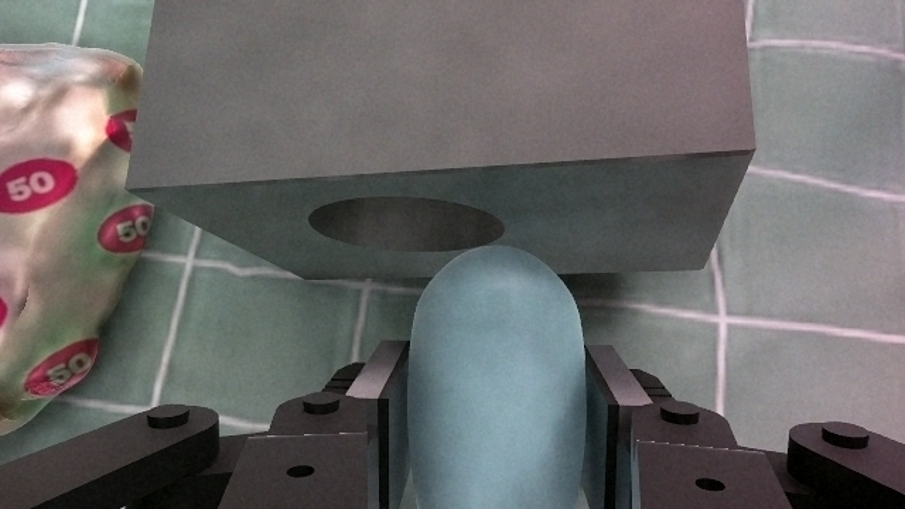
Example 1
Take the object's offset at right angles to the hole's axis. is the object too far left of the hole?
no

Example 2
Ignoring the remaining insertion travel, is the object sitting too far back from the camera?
Yes.

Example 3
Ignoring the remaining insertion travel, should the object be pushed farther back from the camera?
No.

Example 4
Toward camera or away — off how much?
2.2 mm away from the camera.

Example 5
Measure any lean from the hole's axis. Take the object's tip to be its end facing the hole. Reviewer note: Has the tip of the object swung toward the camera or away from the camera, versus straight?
The tip has swung 7° away from the camera.
